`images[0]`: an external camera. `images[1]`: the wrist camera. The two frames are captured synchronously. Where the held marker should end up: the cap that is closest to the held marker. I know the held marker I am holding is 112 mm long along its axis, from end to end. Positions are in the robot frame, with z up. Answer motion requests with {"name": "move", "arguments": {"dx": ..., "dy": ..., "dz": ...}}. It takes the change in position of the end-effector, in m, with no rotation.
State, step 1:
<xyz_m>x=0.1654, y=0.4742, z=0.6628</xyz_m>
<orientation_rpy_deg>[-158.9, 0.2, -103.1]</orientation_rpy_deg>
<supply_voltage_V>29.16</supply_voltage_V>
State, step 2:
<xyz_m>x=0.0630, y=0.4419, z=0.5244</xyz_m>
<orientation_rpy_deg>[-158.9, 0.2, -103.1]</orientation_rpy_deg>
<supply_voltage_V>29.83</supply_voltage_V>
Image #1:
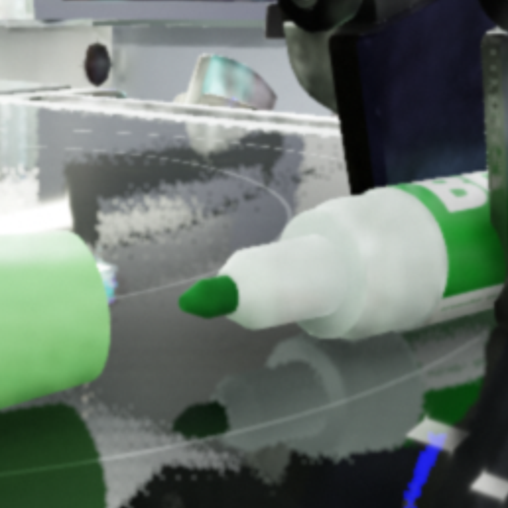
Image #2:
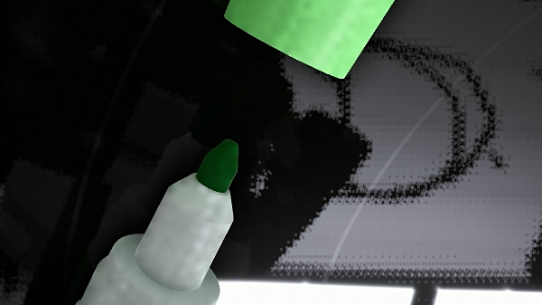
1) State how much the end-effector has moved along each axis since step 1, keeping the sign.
x=-0.1024, y=-0.0323, z=-0.1384

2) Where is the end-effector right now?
x=0.0630, y=0.4419, z=0.5244
